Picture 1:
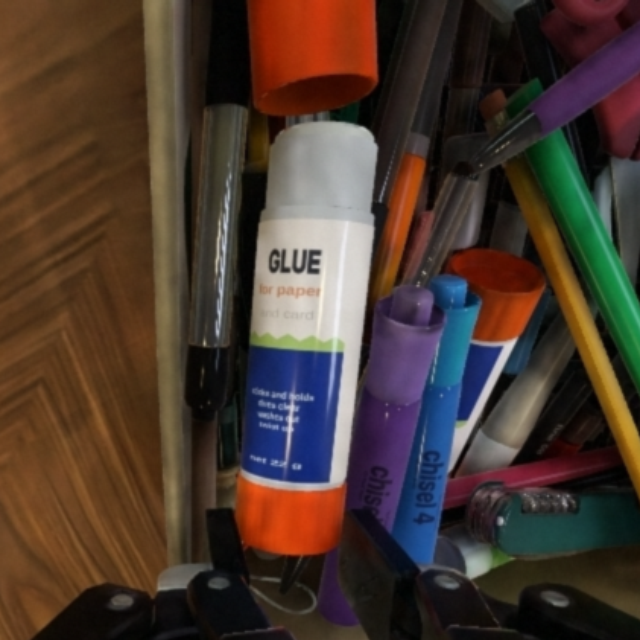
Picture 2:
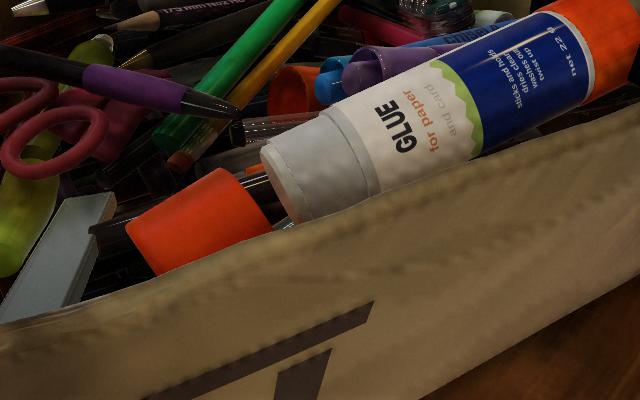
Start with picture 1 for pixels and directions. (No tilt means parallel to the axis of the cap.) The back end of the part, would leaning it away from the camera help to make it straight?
Yes
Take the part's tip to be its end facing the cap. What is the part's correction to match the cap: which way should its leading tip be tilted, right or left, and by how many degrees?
Left, 9 degrees
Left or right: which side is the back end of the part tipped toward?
Left
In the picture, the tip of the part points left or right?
right
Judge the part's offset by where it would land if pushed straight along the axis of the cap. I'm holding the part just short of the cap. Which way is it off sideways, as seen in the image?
Right.
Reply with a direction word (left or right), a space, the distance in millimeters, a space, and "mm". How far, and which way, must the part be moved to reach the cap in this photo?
left 1.5 mm
